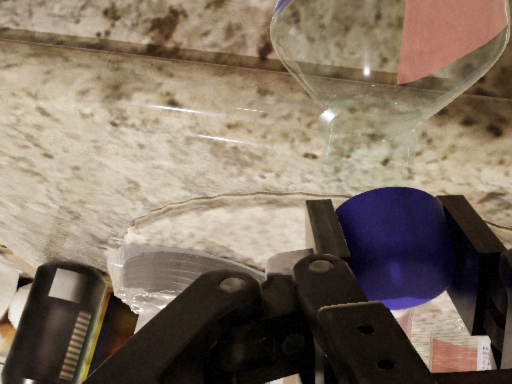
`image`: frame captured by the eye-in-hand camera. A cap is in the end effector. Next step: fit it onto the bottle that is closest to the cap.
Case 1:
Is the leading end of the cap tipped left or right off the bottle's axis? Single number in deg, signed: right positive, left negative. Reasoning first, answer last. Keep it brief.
Leading end at [385, 222]
20 mm back along its center line: [397, 286]
If it were straight, that would be at [377, 294]
The difference has a component of 18.8 px right
At about 4.04 px/mm, that's 18.8 / 4.04 = 4.7 mm
Its rear end leans asin(4.7 / 20) = 14° that way, so its leading end points left
Final answer: -14
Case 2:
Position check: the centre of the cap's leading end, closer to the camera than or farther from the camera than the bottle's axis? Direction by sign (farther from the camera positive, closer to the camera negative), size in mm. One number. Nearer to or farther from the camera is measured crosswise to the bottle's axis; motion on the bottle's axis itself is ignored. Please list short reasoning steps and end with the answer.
Leading end at [385, 222], bottle at [365, 174]
Gap along the axis ≈ 12.7 mm
Pushed straight on, it lands at [389, 181]
Its miss has a component of 3.9 px farther from the camera
Scale that way ≈ 1.61 px/mm
Offset = 3.9 / 1.61 = 2.4 mm
Final answer: 2.4
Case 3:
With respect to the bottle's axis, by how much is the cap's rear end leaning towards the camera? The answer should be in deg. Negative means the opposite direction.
15
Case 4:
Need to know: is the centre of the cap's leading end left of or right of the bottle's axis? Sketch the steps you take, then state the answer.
Leading end at [385, 222], bottle at [365, 174]
Gap along the axis ≈ 12.7 mm
Pushed straight on, it lands at [389, 181]
Its miss has a component of 24.5 px right
Scale that way ≈ 3.66 px/mm
Offset = 24.5 / 3.66 = 6.7 mm
Final answer: right
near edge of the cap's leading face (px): [386, 185]
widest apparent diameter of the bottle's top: 94 px
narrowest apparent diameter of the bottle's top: 41 px
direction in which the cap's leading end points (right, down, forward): [-0.02, -0.76, 0.64]
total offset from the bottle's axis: 7.1 mm
